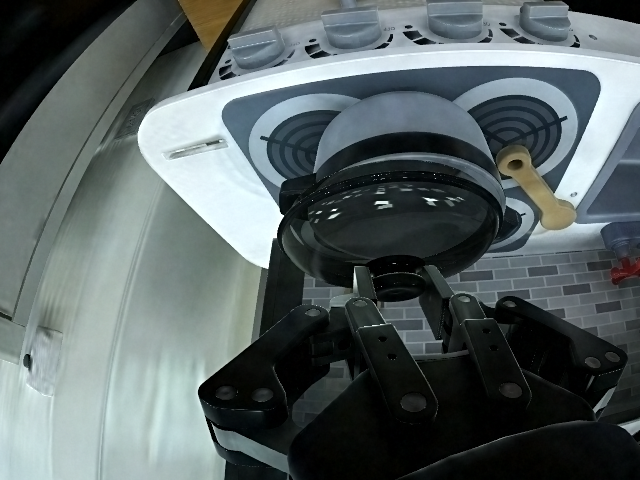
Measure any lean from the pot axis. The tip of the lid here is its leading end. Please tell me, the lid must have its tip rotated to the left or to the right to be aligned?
To the right.

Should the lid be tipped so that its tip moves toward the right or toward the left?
Its tip should move toward the right.

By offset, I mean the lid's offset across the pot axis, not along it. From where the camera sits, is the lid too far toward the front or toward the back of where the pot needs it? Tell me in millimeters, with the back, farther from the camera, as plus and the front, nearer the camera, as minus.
-22.9 mm

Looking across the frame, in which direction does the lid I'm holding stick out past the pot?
To the left.
